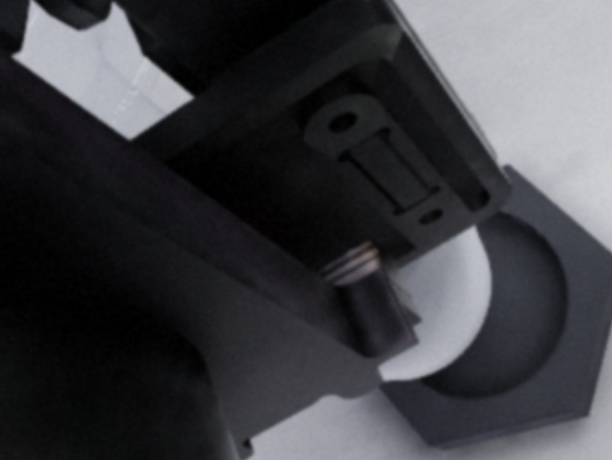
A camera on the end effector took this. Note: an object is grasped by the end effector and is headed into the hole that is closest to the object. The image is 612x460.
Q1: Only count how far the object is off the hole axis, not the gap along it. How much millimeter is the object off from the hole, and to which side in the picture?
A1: 18.5 mm to the left
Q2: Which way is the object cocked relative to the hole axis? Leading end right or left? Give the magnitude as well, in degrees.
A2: 0°
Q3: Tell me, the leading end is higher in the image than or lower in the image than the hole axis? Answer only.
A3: Higher
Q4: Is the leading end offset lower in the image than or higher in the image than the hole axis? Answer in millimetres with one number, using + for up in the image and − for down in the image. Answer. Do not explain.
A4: 2.8
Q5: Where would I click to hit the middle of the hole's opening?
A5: (469, 300)
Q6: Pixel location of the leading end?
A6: (402, 288)
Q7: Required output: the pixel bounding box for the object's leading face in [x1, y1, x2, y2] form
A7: [319, 201, 491, 380]
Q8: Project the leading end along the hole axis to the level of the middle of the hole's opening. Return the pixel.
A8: (418, 298)
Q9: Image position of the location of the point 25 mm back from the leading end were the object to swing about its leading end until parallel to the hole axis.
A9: (374, 269)
